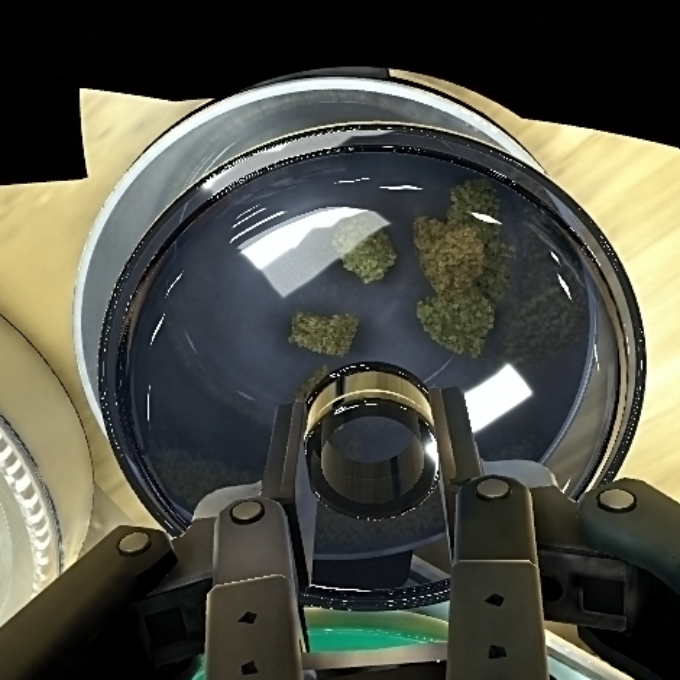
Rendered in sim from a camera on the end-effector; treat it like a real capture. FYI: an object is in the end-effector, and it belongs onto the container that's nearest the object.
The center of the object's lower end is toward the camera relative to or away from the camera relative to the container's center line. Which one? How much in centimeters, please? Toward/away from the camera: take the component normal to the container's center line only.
Away, 0.73 cm
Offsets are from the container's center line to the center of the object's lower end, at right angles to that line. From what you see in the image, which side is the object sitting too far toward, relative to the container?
The right
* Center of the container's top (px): (332,352)
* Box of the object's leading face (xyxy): [101, 121, 642, 604]
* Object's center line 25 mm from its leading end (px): (371,454)
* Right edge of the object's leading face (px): (641,388)
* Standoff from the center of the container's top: 0.91 cm
